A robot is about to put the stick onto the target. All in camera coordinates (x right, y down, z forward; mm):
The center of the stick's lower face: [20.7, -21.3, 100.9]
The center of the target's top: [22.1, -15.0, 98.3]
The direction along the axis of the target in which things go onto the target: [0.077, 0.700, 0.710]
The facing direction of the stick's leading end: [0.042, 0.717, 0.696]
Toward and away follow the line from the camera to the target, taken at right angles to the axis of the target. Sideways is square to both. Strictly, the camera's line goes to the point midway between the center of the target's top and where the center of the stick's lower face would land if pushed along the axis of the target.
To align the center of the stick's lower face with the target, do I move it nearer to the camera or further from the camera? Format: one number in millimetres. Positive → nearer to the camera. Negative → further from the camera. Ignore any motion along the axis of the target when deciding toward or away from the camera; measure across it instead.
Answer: 6.0
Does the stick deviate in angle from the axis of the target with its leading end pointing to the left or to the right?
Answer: Left
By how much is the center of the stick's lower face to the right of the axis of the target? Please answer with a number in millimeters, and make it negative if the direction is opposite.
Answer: -2.4
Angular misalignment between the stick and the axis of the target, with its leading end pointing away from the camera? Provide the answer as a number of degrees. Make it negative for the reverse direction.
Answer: -2
